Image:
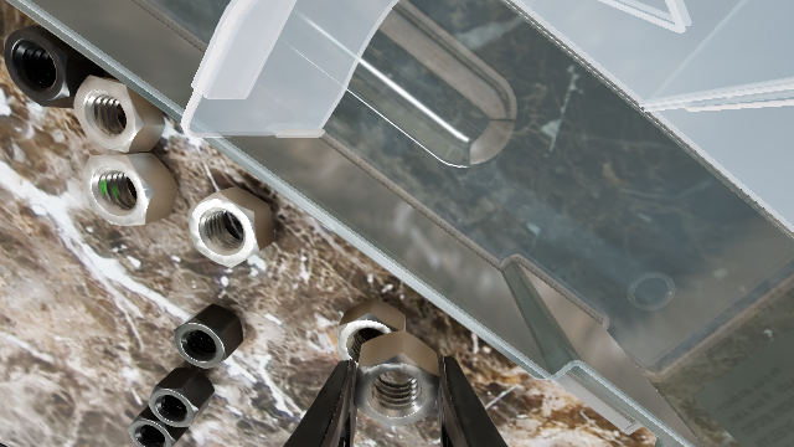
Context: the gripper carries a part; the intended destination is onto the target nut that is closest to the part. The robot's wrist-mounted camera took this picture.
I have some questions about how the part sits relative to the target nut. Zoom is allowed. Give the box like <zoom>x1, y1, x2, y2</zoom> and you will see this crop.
<zoom>260, 237, 470, 447</zoom>
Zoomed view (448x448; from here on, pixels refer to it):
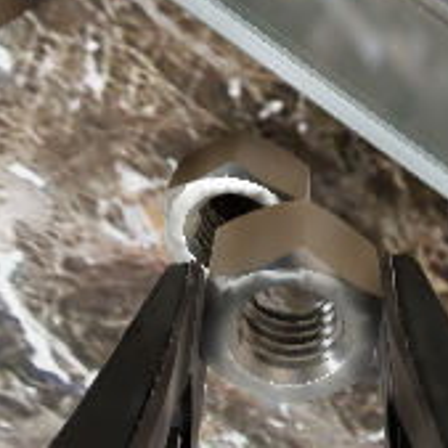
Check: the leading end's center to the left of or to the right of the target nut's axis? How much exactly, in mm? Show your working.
Leading end at x=290, y=268, target nut at x=232, y=236
Gap along the axis ≈ 8.1 mm
Pushed straight on, it lands at x=296, y=233
Its miss has a component of 61.1 px to the right
Scale that way ≈ 6.08 px/mm
Offset = 61.1 / 6.08 = 10.0 mm
=> 10.0 mm right
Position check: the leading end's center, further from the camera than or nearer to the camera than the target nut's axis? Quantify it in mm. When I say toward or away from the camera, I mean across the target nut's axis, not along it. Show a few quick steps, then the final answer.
Leading end at x=290, y=268, target nut at x=232, y=236
Gap along the axis ≈ 8.1 mm
Pushed straight on, it lands at x=296, y=233
Its miss has a component of 18.3 px nearer to the camera
Scale that way ≈ 5.06 px/mm
Offset = 18.3 / 5.06 = 3.6 mm
=> 3.6 mm nearer
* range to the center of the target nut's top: 11.6 cm
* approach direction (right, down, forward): [0.11, -0.28, 0.95]
